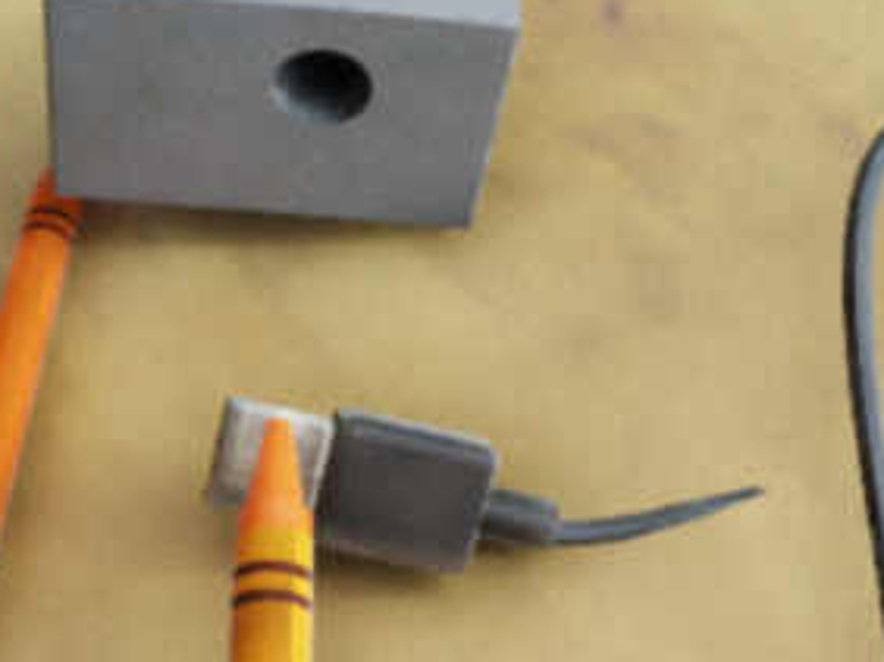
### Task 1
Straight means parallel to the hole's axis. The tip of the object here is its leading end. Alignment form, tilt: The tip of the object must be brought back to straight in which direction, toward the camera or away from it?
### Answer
The tip must be brought back 7° away from the camera.
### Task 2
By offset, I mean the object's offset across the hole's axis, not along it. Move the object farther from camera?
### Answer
No
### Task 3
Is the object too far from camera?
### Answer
Yes
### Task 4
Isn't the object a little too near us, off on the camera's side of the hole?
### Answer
No
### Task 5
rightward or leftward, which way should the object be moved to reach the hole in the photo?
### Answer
rightward
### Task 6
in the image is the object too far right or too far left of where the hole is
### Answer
too far left
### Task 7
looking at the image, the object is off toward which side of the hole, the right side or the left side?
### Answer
the left side
